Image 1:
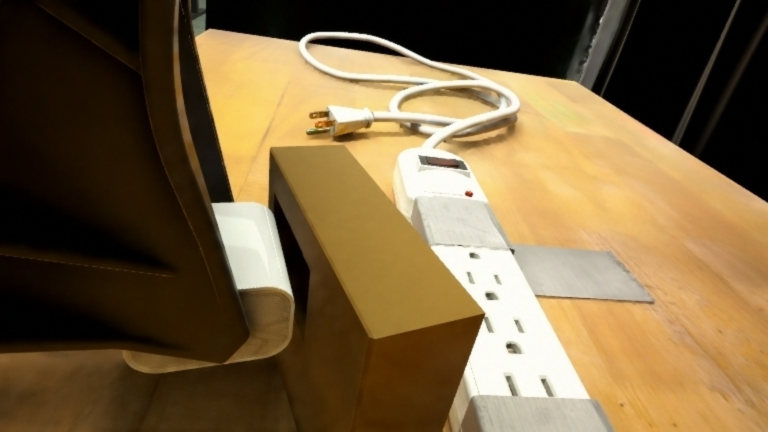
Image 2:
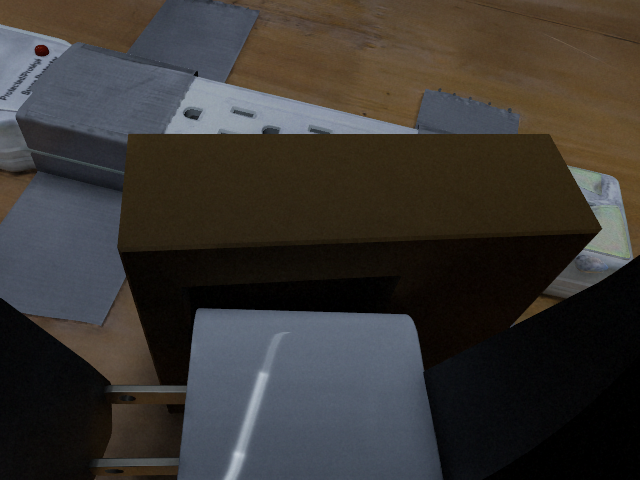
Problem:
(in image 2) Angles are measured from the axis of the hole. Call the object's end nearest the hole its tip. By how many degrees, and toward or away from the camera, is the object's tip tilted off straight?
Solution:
2 degrees, away from the camera.

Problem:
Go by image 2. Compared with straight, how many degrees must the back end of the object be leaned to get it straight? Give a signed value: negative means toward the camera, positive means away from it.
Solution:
+2°

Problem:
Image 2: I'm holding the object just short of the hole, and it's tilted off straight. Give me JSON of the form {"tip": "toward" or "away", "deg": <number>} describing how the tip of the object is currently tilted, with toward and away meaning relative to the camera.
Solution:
{"tip": "away", "deg": 2}

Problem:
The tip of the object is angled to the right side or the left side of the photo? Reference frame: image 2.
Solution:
It is angled to the right side.

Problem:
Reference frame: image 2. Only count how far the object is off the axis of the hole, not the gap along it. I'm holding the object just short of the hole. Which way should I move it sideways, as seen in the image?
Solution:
Left.

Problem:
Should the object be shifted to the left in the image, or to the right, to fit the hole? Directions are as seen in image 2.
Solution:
It should be shifted to the left.

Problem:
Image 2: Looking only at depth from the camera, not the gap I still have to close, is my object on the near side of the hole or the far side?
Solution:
It's on the far side.

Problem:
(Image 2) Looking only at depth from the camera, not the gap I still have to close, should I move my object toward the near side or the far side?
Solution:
Toward the near side.
